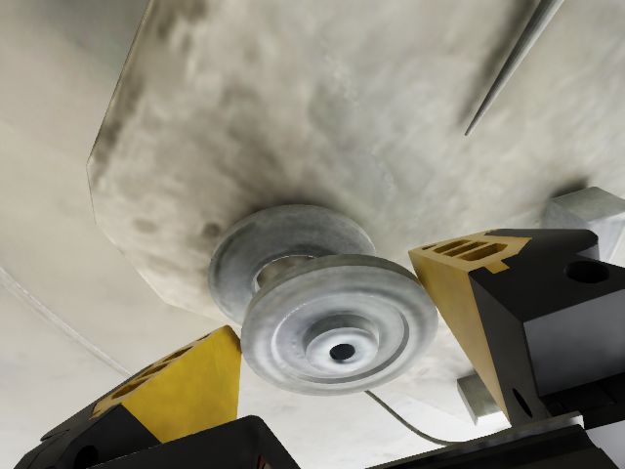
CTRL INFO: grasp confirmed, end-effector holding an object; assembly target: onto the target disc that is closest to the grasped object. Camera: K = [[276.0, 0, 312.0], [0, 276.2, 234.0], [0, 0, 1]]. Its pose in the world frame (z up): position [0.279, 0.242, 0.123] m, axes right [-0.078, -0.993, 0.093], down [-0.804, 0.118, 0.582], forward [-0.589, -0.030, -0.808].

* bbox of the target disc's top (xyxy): [213, 222, 376, 337]

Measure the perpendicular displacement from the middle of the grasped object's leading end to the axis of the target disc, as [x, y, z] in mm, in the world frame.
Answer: [7.0, 19.6, 0.0]
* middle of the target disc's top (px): (296, 289)

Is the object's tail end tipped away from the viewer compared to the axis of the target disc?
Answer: no
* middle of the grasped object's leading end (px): (338, 329)

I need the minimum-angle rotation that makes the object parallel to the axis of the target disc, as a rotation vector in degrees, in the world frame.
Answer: [1, -4, 0]
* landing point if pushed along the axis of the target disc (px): (331, 293)
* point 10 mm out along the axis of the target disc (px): (297, 303)

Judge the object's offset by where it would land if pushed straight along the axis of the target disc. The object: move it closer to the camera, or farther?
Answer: Closer

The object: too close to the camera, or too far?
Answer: Too far

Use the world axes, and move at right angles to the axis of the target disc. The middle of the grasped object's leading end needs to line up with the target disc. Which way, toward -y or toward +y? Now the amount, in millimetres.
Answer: +y, 19.6 mm
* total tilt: 4 degrees
